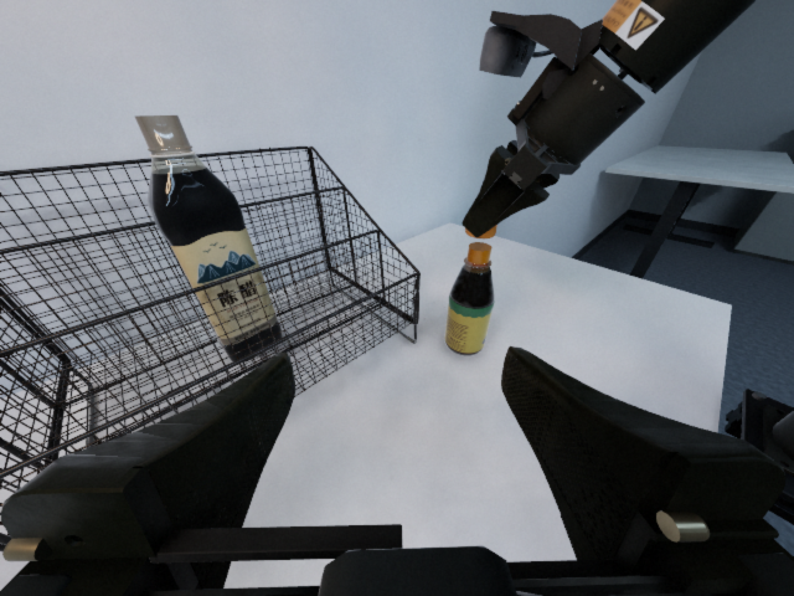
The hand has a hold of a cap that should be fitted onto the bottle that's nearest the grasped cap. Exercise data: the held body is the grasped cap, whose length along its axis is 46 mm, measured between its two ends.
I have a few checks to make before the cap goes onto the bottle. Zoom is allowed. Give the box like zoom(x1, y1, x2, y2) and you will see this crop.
zoom(400, 180, 530, 310)
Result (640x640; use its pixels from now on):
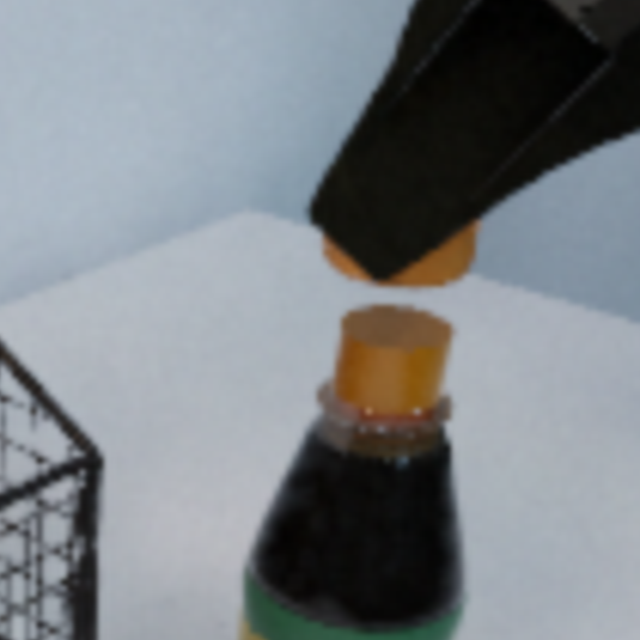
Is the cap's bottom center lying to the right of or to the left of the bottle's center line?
Left
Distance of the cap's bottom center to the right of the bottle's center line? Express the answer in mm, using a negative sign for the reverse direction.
-2.8
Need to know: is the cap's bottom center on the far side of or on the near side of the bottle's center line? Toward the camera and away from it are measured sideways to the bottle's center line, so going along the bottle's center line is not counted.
Near side
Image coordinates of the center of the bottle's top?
[397, 327]
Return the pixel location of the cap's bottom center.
[395, 257]
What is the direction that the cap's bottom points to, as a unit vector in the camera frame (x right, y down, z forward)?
[0.00, 0.79, 0.61]
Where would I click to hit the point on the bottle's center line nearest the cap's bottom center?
[411, 241]
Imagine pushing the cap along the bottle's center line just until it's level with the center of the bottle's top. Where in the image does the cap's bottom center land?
[380, 345]
